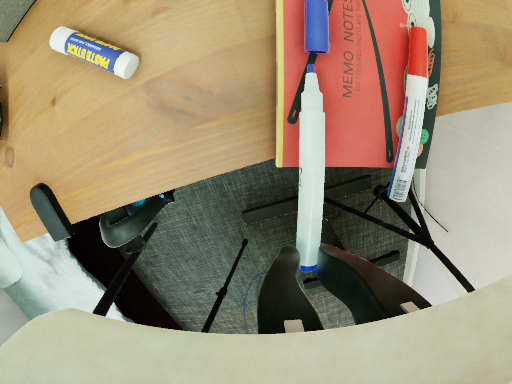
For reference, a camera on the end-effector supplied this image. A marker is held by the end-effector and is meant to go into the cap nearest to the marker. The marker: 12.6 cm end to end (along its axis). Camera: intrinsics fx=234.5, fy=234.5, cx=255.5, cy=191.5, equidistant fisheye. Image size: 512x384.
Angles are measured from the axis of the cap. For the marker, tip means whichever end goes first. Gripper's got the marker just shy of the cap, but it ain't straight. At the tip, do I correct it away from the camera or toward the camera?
Toward

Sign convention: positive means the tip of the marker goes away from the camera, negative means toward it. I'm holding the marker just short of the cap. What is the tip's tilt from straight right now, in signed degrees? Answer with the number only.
14

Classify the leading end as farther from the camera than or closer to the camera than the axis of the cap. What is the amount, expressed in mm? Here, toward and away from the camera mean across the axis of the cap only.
Can't tell exactly from this view: somewhere between 18 mm closer and 1 mm farther. I'd look again from closer, or from another side.

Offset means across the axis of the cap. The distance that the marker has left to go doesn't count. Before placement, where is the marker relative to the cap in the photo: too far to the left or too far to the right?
It's too far to the left.

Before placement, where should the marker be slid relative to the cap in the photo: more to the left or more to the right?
It should be slid more to the right.

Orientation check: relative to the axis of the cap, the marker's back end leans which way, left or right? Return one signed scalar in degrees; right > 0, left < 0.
3

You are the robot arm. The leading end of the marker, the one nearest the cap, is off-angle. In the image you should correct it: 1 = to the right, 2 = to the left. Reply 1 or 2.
1

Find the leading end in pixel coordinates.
(310, 64)

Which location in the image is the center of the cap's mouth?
(316, 51)

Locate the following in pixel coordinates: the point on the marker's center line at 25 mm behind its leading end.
(312, 105)

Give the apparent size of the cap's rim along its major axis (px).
20

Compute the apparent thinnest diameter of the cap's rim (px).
3

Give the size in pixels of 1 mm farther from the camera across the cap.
0.2

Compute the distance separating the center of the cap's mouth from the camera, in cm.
15.2 cm

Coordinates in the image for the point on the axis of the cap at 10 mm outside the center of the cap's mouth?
(316, 67)

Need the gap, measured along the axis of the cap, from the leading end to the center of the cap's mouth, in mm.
9

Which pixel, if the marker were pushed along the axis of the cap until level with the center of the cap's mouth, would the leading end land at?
(310, 49)

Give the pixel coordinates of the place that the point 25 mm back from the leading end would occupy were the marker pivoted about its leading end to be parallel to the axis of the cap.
(309, 106)
